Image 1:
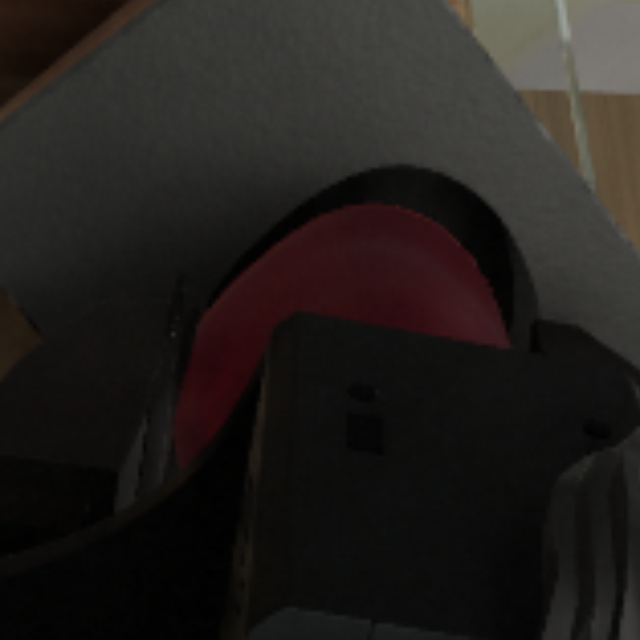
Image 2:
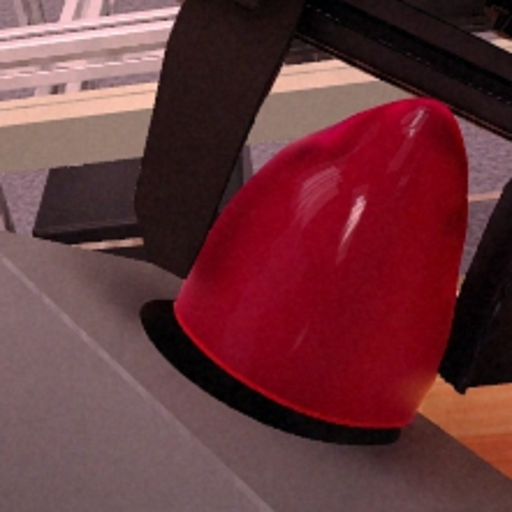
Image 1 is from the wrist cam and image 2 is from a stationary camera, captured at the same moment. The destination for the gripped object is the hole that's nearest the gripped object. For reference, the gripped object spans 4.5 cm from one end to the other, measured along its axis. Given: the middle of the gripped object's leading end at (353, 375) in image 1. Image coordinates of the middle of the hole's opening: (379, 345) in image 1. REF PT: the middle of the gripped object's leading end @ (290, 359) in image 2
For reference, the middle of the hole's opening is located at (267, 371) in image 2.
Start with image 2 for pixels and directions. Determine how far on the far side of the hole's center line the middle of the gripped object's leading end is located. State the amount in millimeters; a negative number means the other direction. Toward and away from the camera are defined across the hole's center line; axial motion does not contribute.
3.7

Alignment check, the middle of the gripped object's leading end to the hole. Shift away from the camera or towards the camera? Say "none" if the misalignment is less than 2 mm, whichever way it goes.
Towards

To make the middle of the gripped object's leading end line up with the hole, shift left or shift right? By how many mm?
Left, 2.4 mm
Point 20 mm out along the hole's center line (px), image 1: (389, 401)
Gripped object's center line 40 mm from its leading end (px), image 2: (406, 126)
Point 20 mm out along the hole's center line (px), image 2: (324, 253)
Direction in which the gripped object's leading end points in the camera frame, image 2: [-0.43, 0.89, 0.13]
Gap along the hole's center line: 2.2 mm
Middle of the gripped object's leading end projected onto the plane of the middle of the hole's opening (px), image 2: (283, 372)
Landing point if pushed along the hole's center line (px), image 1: (353, 370)
